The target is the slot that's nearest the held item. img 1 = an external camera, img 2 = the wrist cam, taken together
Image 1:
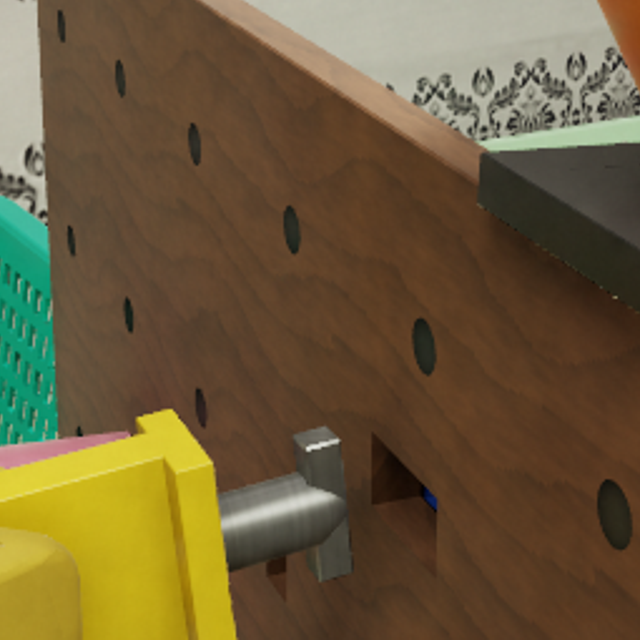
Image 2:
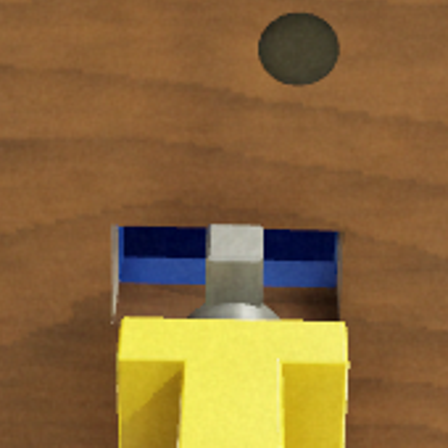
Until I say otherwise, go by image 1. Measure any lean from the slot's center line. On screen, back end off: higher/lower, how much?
Lower, 5°
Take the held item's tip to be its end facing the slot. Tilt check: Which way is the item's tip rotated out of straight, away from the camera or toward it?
The tip is rotated 3° toward the camera.
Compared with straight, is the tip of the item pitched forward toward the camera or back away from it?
The tip is pitched forward toward the camera.
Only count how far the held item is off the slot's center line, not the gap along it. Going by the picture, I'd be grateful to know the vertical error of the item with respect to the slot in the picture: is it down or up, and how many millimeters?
Up, 1.5 mm
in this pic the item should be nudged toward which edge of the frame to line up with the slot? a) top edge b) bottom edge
b
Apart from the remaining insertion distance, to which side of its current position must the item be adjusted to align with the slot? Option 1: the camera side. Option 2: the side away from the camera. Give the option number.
2
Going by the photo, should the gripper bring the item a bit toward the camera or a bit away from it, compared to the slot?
A bit away from the camera, 1.6 mm.
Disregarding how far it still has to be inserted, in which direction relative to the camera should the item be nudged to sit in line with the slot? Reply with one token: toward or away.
away
